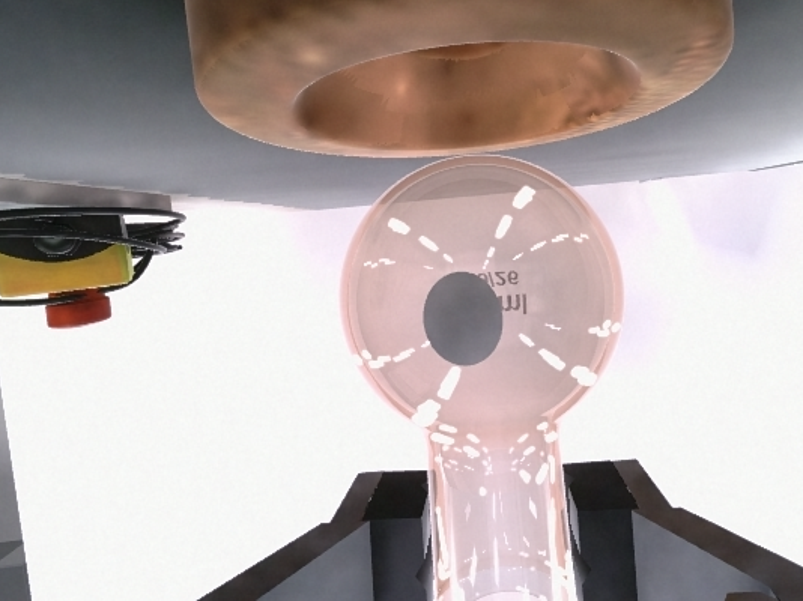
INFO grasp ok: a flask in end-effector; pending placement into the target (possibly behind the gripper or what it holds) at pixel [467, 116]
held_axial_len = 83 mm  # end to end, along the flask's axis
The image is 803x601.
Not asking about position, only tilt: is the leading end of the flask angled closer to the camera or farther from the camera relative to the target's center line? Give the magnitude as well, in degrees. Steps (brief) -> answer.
If it were straight, the flask would be seen about 82° from end-on
It's seen about 72° from end-on
Its tail end leans 82 - 72 = 10° closer to the camera, so its leading end points farther from the camera
So: 10° farther
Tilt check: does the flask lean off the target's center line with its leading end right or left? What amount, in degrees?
1° right
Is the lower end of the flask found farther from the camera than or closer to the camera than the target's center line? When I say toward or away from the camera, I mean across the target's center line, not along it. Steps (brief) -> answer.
Leading end at [470, 162], target at [467, 116]
Gap along the axis ≈ 6.7 mm
Pushed straight in, it lands at [467, 127]
Its miss has a component of 10.3 px farther from the camera
Scale that way ≈ 1.34 px/mm
Offset = 10.3 / 1.34 = 7.7 mm
So: farther
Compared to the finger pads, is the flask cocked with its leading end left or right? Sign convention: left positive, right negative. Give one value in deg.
+1
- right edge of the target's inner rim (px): [629, 101]
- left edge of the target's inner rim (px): [306, 132]
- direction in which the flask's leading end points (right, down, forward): [-0.08, -0.99, 0.13]
